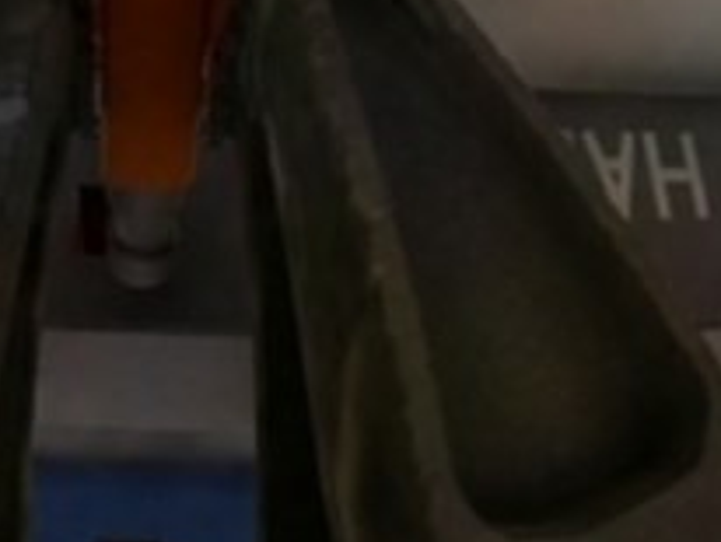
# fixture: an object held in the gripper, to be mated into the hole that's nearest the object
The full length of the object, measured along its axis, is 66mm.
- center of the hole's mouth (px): [112, 220]
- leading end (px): [141, 259]
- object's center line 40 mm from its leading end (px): [152, 20]
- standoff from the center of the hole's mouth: 5 mm
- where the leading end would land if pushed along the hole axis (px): [141, 275]
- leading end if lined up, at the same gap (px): [111, 203]
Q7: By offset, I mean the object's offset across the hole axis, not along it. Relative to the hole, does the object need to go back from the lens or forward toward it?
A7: Back from the lens, 7 mm.
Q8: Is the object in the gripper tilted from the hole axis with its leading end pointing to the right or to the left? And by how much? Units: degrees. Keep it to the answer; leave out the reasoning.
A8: left, 1.3 degrees
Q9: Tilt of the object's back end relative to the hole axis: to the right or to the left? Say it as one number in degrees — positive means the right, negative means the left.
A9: 1.3
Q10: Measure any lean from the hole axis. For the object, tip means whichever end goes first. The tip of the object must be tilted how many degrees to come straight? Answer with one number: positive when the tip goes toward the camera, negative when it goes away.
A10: -6.9°
